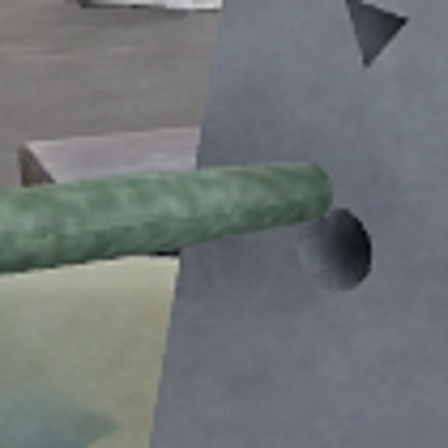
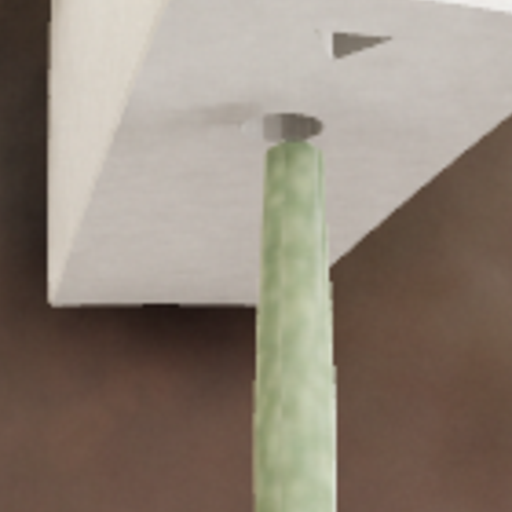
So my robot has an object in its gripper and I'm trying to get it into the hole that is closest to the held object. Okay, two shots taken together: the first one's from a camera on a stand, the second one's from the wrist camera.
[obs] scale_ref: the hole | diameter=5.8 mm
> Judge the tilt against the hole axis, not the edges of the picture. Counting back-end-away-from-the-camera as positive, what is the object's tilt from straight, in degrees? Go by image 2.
-8 degrees

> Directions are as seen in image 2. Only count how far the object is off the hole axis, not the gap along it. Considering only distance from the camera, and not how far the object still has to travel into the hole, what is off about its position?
It is too close to the camera

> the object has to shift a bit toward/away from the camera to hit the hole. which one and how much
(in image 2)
away, 4.6 mm

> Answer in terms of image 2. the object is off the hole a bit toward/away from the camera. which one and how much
toward, 4.6 mm

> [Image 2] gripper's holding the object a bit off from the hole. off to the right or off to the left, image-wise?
to the right

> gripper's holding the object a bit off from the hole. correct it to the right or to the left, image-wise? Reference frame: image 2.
to the left

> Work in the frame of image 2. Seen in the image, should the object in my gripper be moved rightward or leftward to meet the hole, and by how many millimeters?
Leftward, 0.8 mm
